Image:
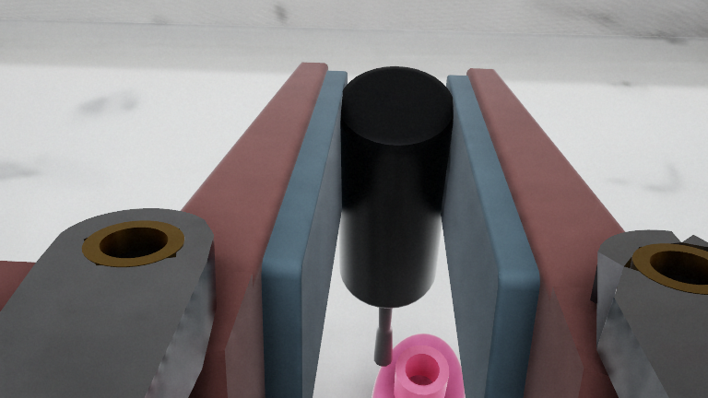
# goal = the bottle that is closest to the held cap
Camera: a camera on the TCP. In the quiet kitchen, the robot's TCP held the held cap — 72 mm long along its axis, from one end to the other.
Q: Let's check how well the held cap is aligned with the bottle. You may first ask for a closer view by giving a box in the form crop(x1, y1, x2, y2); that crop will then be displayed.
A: crop(310, 228, 480, 398)
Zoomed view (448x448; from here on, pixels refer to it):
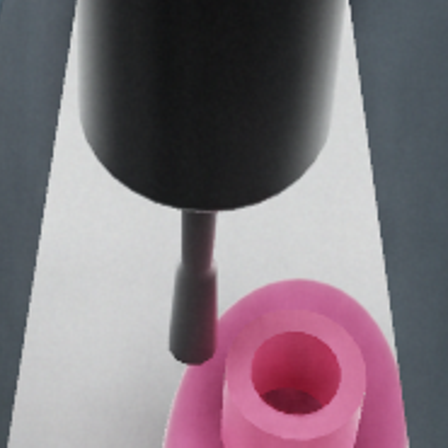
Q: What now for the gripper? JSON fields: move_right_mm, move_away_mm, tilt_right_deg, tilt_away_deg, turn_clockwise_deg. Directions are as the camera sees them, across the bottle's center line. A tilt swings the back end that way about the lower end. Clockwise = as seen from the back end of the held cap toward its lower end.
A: {"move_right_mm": 8.3, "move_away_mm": -1.2, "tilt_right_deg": 0, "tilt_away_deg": -1, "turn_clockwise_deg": 0}
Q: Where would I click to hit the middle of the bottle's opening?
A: (295, 372)
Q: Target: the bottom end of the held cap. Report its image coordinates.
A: (192, 342)
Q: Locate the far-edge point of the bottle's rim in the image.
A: (298, 331)
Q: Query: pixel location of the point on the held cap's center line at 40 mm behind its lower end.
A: (208, 46)
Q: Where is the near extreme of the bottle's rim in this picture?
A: (292, 415)
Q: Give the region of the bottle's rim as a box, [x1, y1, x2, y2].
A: [250, 331, 341, 415]
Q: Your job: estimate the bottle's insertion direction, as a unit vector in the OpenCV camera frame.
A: [0.01, 0.62, 0.78]
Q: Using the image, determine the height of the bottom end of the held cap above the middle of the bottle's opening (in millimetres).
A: 0.8 mm
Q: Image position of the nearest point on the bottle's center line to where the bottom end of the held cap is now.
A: (296, 368)
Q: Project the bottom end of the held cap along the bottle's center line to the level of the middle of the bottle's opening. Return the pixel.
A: (192, 347)
